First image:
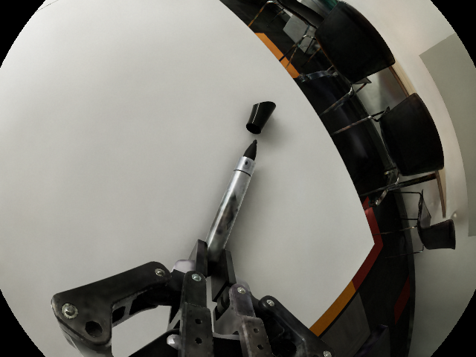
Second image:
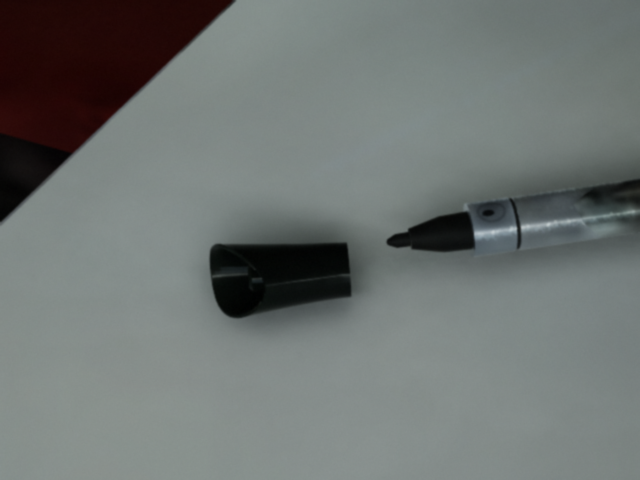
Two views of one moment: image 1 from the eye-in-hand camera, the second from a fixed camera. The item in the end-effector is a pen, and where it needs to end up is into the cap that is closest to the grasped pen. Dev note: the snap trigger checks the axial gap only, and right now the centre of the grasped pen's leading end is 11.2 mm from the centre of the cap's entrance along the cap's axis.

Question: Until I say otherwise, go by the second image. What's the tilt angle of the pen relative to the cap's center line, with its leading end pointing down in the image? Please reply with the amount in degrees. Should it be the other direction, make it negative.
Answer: 4
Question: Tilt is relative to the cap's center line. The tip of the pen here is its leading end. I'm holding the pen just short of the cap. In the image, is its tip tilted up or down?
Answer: Down
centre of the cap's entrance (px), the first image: [253, 128]
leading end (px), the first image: [256, 139]
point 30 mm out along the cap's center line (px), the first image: [239, 153]
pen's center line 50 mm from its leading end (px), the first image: [236, 189]
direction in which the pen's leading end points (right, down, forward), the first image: [0.35, -0.88, 0.33]
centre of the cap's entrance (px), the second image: [348, 269]
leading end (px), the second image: [386, 242]
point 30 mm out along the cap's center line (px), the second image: [455, 261]
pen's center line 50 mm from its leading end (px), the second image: [558, 217]
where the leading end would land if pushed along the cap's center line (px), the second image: [346, 245]
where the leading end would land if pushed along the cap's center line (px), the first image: [260, 130]
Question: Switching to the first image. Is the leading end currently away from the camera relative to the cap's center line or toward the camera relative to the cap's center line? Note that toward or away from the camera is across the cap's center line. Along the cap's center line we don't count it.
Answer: toward
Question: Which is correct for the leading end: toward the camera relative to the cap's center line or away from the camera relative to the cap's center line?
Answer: toward
